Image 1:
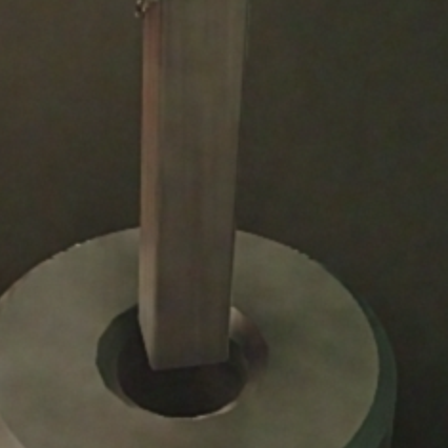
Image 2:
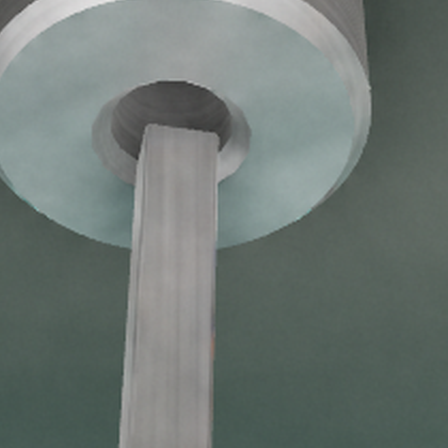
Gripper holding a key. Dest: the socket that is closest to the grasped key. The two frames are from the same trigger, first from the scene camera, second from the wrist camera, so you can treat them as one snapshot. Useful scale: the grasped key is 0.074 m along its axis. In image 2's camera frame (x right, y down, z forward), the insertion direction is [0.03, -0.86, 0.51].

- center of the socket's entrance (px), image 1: (182, 355)
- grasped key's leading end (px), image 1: (182, 342)
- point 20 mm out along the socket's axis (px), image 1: (183, 210)
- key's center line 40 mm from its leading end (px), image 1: (195, 29)
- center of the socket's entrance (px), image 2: (171, 139)
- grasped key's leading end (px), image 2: (177, 149)
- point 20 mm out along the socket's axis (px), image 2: (167, 284)
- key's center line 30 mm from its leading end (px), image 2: (167, 380)
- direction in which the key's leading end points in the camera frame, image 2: [0.04, -0.87, 0.50]
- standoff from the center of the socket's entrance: 1.2 mm
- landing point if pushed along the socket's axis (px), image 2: (177, 141)
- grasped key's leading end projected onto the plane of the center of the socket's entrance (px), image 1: (182, 350)
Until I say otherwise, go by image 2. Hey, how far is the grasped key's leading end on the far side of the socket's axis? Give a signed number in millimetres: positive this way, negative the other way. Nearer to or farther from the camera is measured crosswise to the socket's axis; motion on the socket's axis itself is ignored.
0.3
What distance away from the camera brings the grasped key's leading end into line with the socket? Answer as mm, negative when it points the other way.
-0.3
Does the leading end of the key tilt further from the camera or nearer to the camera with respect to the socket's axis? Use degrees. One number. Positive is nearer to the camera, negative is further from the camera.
1
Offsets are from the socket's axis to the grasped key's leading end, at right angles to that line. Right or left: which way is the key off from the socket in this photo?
It's off to the right.
